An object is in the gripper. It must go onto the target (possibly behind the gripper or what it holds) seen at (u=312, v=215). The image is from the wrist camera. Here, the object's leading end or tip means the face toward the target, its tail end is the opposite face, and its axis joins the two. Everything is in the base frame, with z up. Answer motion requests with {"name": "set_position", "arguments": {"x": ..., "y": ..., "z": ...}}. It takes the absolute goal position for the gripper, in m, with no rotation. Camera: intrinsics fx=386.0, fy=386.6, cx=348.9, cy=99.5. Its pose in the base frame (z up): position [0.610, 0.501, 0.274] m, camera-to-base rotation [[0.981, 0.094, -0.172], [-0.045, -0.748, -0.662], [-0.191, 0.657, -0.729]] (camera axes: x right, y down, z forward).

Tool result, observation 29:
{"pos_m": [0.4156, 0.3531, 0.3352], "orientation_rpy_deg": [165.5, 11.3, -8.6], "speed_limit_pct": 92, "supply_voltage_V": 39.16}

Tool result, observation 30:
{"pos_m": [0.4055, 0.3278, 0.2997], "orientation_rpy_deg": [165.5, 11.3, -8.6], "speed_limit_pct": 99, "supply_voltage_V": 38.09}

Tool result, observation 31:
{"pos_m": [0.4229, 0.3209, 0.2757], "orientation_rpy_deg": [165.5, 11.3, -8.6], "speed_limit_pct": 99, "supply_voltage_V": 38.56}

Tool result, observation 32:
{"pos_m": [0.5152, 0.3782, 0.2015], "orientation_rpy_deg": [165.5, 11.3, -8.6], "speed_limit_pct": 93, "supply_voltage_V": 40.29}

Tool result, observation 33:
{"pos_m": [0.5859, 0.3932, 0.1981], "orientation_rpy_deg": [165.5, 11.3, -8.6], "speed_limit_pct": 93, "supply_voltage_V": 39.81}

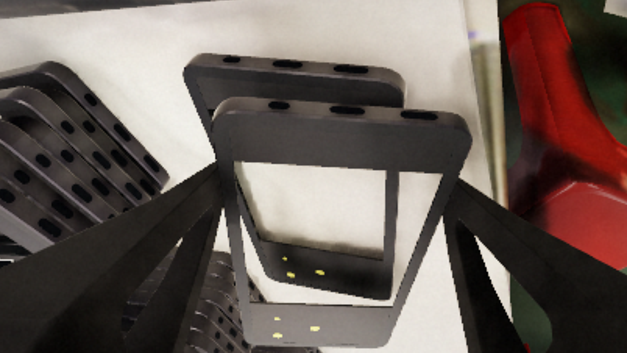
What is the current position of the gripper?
[0.5859, 0.3932, 0.1981]
